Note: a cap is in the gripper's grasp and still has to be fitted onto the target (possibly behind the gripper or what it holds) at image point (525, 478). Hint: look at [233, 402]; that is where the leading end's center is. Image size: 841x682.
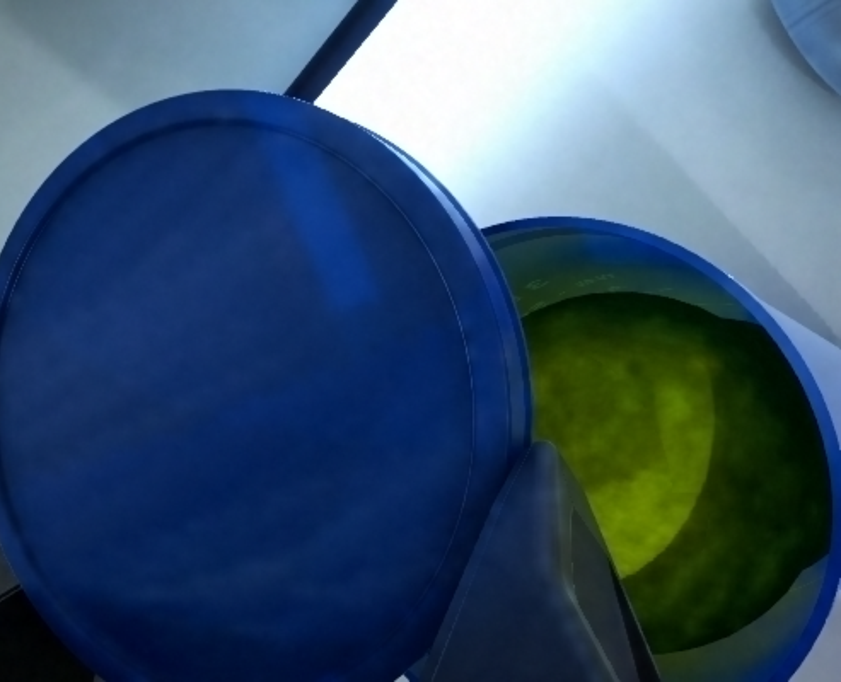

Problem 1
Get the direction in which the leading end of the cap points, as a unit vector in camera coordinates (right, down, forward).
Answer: [0.46, 0.00, 0.89]

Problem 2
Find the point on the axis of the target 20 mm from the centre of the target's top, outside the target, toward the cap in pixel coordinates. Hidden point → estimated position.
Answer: [458, 490]

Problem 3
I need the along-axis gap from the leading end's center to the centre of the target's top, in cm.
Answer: 3.13

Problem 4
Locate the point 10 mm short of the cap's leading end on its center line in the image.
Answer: [190, 407]

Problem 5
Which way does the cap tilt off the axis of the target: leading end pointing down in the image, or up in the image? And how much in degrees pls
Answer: 5° up

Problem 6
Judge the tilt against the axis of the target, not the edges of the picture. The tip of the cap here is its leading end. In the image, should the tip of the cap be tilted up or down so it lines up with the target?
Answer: down

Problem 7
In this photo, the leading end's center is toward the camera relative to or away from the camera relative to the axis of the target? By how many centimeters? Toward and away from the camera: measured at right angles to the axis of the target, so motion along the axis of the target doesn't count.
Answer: 2.65 cm away

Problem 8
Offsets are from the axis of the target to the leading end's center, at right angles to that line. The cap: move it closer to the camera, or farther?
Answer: Closer

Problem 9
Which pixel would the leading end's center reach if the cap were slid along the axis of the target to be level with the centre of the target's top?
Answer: [364, 403]

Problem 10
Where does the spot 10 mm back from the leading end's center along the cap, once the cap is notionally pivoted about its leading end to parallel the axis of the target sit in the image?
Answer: [177, 401]

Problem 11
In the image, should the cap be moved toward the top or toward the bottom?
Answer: Bottom

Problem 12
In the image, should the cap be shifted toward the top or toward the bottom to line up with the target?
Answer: Toward the bottom

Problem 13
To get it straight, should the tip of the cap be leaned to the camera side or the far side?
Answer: Lean it 11° to the camera side.

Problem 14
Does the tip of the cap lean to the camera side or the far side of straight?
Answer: It leans to the far side, by 11°.

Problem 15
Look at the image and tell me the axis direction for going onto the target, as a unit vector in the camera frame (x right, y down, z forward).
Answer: [0.63, 0.07, 0.77]
